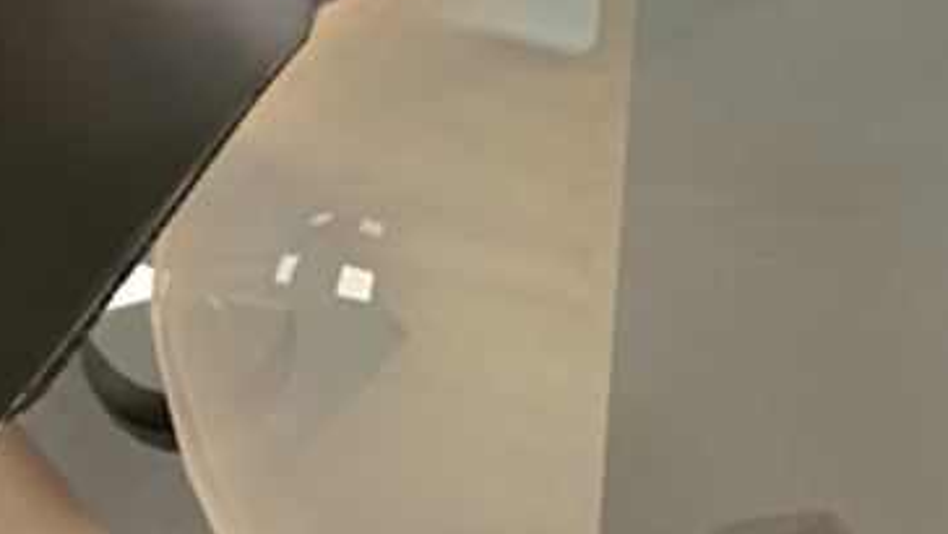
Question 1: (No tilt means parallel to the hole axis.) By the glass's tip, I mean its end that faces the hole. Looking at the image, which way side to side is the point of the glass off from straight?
Left
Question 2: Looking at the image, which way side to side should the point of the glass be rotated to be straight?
Right
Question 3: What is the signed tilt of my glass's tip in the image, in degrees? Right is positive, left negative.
-3°
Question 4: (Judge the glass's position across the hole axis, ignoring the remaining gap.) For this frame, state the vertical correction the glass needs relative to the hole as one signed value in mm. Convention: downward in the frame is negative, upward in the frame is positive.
-15.5 mm
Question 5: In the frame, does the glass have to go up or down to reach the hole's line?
It has to go down in the frame.
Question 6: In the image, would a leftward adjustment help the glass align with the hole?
No
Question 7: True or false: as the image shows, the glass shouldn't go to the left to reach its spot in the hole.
True
